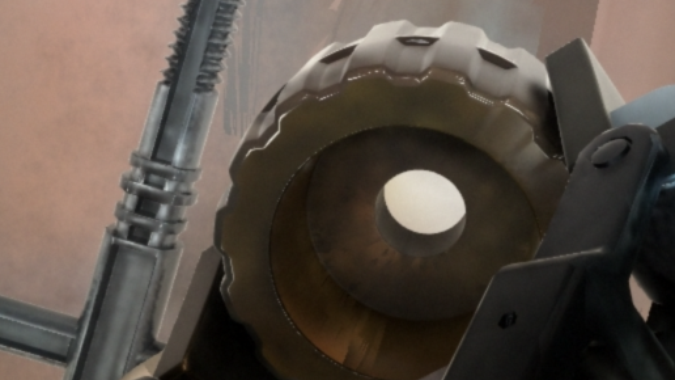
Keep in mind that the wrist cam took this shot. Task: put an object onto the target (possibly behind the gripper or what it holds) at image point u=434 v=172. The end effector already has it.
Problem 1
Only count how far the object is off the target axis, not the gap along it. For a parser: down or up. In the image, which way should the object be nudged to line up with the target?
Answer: up
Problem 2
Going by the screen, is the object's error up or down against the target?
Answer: The error is down on the screen.
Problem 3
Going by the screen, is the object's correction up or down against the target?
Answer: The correction is up on the screen.
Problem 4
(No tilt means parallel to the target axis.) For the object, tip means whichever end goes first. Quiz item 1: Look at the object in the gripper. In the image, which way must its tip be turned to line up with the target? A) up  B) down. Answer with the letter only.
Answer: B
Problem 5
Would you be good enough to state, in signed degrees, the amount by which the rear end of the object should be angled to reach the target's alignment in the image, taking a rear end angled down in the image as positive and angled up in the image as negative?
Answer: -6.9°
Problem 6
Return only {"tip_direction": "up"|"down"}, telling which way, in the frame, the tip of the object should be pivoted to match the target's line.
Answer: {"tip_direction": "down"}
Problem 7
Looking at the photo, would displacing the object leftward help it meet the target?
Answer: No
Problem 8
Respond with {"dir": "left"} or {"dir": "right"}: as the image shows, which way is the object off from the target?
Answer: {"dir": "left"}
